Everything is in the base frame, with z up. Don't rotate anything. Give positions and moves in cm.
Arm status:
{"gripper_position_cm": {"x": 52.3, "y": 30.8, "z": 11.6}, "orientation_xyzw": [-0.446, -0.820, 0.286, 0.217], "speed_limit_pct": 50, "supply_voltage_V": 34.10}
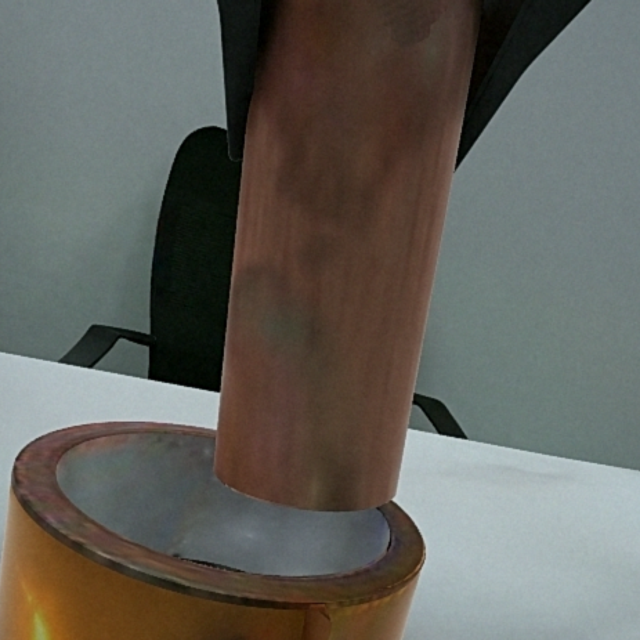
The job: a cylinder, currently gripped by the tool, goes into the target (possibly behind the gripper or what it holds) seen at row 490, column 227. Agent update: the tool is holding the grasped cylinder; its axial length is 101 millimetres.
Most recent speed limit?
50%

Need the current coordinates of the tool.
{"x": 52.3, "y": 30.8, "z": 11.6}

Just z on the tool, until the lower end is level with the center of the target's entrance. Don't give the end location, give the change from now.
{"x": 0.0, "y": 0.0, "z": -0.6}

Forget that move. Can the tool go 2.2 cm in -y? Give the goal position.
{"x": 52.3, "y": 28.6, "z": 11.6}
